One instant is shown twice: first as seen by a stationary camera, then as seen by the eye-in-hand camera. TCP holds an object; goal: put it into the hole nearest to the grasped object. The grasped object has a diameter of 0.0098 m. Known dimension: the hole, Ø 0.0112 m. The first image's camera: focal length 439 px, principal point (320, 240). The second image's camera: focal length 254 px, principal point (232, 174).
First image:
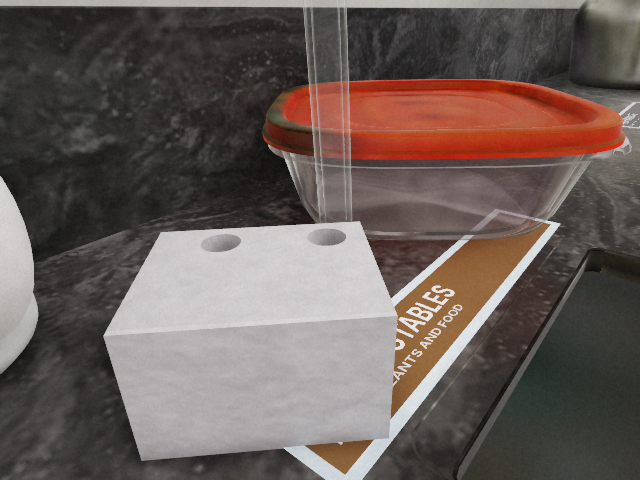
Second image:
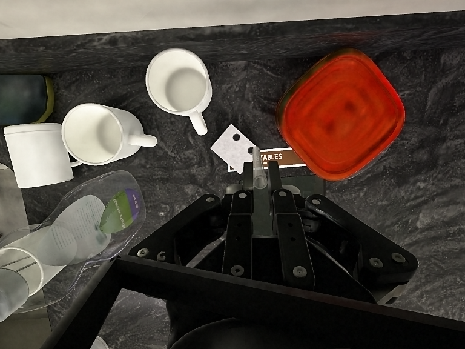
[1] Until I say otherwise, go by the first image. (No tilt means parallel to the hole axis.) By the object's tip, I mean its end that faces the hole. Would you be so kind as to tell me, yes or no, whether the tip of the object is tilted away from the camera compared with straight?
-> Yes

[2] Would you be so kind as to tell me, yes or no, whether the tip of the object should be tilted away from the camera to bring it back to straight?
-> No

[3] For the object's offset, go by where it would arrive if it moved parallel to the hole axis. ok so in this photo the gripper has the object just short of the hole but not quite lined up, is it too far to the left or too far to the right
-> too far to the right

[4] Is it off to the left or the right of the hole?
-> right

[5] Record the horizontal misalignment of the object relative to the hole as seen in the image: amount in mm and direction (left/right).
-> 2.8 mm right

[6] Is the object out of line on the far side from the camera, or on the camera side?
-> On the far side from the camera, 6.1 mm.

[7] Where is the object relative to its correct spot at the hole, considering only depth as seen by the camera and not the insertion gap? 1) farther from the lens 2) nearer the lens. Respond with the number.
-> 1

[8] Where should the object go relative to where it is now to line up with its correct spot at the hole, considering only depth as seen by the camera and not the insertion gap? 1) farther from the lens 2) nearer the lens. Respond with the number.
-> 2

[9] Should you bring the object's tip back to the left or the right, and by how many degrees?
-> The left, 2°
